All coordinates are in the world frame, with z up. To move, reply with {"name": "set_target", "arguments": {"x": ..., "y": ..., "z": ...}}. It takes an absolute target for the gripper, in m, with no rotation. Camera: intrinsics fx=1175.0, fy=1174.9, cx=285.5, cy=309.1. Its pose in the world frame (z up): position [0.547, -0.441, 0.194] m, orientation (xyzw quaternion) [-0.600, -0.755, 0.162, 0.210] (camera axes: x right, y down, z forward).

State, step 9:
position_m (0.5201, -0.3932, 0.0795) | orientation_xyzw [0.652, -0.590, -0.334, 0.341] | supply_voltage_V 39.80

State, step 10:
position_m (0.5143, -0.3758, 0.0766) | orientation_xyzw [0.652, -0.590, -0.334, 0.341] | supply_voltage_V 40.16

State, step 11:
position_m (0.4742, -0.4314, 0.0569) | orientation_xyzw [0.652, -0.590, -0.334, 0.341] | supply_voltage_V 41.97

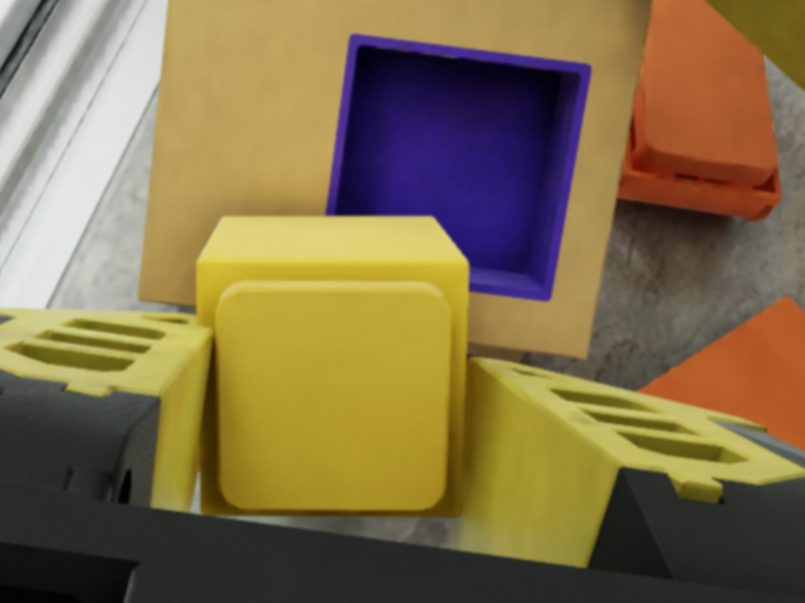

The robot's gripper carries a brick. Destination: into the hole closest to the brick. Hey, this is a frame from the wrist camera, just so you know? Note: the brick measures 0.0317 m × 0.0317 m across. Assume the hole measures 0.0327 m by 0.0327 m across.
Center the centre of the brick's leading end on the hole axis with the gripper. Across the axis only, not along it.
{"name": "set_target", "arguments": {"x": 0.4552, "y": -0.4186, "z": 0.0745}}
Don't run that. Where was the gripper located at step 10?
(0.5143, -0.3758, 0.0766)
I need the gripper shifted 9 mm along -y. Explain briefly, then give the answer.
Now at (0.4742, -0.4314, 0.0569)
Move by (0.0000, -0.0090, 0.0000)
x: 0.4742 + 0.0000 = 0.4742
y: -0.4314 - 0.0090 = -0.4404
z: 0.0569 + 0.0000 = 0.0569
Final answer: {"name": "set_target", "arguments": {"x": 0.4742, "y": -0.4404, "z": 0.0569}}
